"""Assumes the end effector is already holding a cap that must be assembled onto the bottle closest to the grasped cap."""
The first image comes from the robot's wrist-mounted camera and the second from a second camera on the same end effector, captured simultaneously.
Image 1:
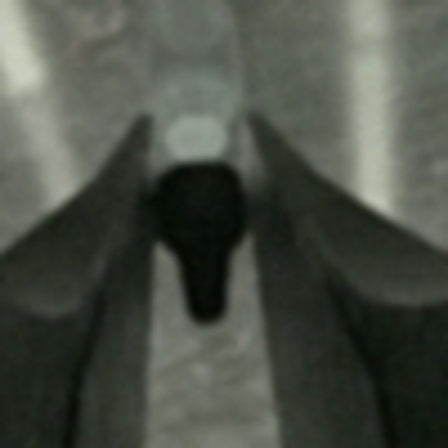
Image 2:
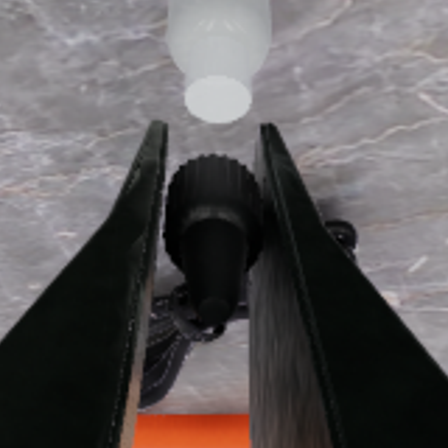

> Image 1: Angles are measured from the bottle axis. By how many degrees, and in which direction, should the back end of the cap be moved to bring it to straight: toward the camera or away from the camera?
19°, toward the camera
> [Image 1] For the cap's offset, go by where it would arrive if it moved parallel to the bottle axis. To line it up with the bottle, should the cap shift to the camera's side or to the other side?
the other side
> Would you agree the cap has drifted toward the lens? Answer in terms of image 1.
Yes
